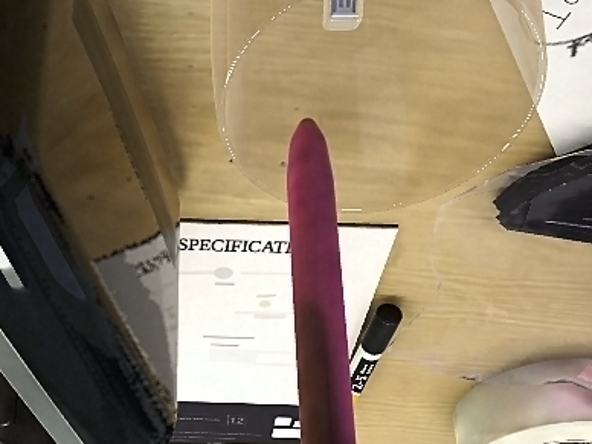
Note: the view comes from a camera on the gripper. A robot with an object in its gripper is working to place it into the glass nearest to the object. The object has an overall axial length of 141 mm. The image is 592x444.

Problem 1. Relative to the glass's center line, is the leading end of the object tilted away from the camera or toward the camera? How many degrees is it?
toward, 2°

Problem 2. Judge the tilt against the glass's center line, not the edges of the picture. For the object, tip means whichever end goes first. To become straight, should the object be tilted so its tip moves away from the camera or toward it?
It should be tilted so its tip moves away from the camera.

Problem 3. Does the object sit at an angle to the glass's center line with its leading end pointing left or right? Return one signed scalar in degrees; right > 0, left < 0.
0

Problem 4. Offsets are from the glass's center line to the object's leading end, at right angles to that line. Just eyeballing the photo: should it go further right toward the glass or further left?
It should go further right.

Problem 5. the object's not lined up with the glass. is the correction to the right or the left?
to the right

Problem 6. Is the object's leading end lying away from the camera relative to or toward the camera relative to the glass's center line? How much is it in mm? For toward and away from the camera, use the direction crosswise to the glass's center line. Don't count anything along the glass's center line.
toward, 20 mm

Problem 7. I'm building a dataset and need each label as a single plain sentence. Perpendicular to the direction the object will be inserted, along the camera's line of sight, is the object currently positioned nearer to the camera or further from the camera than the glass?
It is positioned nearer to the camera.
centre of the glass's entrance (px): (375, 107)
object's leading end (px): (306, 120)
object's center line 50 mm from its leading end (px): (319, 305)
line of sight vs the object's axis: 45°

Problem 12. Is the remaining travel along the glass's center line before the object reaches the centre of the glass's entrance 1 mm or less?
no
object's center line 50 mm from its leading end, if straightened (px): (318, 301)
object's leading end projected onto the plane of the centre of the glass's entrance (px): (302, 53)
